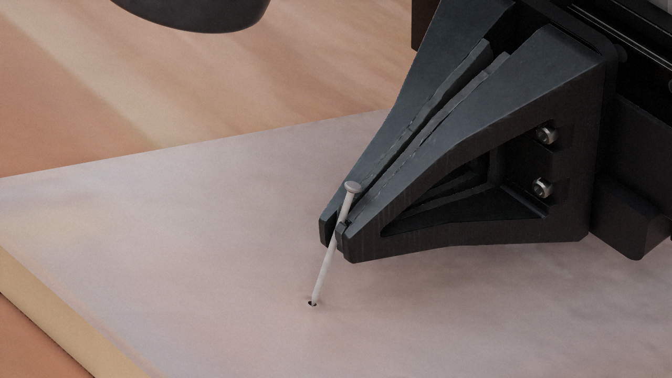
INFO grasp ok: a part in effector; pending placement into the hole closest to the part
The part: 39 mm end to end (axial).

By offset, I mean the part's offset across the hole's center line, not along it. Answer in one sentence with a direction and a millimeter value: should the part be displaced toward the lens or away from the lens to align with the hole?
It should be displaced 2.3 mm away from the lens.

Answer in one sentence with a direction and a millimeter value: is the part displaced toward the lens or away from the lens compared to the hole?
It is displaced 2.3 mm toward the lens.
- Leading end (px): [312, 306]
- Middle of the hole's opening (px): [312, 303]
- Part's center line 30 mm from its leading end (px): [344, 212]
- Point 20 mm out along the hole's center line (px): [333, 241]
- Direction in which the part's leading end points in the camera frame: [-0.29, 0.85, 0.45]
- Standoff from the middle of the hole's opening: 0.5 mm
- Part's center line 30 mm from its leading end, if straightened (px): [343, 211]
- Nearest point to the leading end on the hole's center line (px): [312, 302]
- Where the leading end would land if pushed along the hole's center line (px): [311, 307]
